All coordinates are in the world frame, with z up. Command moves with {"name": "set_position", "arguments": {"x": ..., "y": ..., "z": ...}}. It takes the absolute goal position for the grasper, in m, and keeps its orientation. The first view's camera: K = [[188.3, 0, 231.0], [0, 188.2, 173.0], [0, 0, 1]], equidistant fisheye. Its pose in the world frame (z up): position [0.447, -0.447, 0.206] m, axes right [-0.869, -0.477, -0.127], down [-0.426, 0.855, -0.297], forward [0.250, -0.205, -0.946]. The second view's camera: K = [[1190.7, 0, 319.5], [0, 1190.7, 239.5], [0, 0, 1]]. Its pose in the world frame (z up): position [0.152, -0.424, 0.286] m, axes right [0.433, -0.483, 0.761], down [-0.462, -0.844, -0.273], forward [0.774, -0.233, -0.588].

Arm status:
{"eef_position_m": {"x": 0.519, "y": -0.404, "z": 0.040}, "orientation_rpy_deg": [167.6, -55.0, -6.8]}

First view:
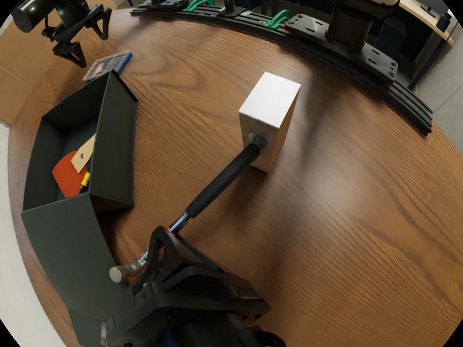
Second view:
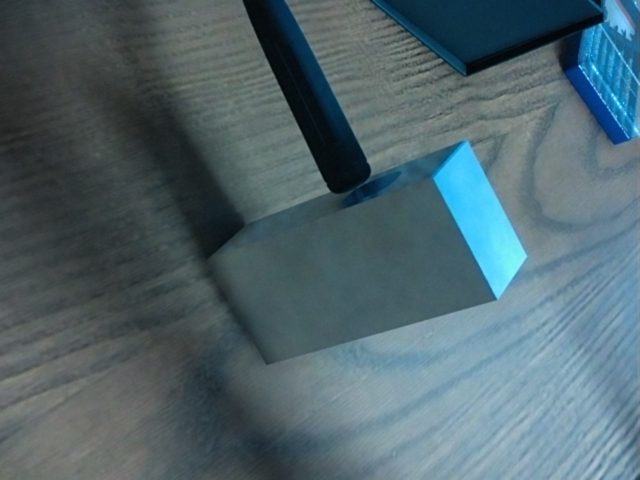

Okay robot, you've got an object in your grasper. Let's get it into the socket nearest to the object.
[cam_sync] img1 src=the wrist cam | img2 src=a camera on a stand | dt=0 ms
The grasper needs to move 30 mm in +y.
{"name": "set_position", "arguments": {"x": 0.519, "y": -0.374, "z": 0.040}}
